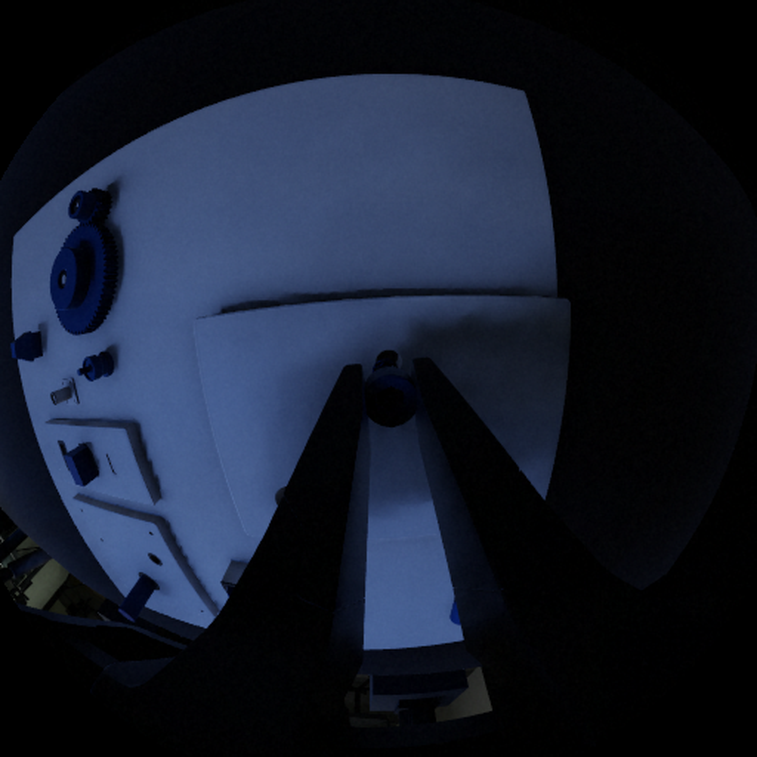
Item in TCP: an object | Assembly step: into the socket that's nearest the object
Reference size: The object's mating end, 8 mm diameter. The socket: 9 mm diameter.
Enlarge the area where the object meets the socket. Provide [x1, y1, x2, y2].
[310, 260, 460, 410]
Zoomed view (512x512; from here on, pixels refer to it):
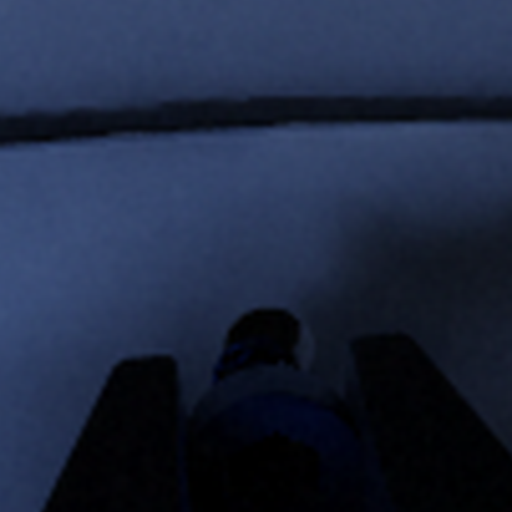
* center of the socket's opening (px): (268, 351)
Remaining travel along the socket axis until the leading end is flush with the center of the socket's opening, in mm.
Unclear when looking along the axis: about 4 to 15 mm. A side view would settle it.
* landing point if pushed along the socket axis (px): (252, 354)
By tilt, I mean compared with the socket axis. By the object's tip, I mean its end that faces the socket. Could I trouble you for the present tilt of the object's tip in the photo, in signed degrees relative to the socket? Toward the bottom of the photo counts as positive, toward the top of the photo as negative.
-2°
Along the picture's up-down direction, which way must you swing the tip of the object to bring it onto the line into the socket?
Downward
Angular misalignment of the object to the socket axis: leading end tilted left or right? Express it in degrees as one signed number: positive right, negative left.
0
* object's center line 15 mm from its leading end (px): (265, 425)
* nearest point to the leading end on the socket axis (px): (274, 374)
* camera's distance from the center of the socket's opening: 10.3 cm
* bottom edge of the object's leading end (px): (256, 419)
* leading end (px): (256, 377)
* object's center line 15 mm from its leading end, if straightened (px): (264, 419)
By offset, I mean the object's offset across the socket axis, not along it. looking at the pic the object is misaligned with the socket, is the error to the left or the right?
to the left
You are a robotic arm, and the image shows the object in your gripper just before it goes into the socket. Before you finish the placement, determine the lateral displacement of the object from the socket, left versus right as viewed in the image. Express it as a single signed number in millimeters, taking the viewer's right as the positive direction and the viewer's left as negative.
-1.7 mm
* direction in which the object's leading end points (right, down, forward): [-0.02, -0.28, 0.96]
